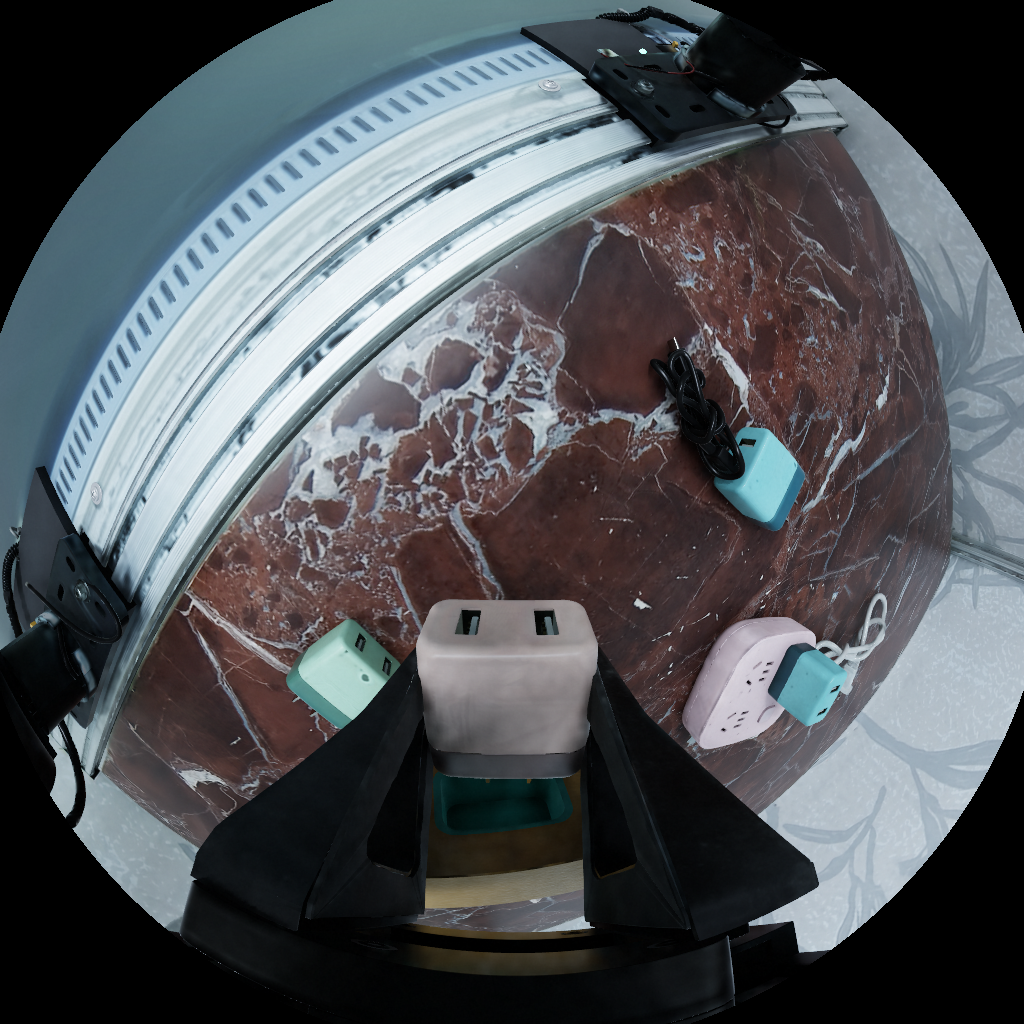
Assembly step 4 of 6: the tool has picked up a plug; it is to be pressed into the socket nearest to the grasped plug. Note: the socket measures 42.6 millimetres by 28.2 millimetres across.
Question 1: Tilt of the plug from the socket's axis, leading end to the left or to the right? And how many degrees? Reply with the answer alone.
Right, 1 deg
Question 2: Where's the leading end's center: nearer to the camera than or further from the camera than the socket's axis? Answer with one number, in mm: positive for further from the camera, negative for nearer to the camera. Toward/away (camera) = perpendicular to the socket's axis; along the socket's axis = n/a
-4.7
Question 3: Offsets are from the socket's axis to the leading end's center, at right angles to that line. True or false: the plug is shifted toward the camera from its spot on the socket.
True
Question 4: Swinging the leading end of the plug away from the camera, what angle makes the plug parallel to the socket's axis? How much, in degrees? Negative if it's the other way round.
0
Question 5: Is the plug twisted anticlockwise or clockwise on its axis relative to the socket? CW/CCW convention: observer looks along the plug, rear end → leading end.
Clockwise
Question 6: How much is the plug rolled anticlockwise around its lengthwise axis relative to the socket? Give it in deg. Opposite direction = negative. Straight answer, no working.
-10
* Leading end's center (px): (508, 777)
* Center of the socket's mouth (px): (500, 795)
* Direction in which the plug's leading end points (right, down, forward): [0.00, 0.97, 0.23]
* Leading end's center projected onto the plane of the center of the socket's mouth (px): (507, 806)
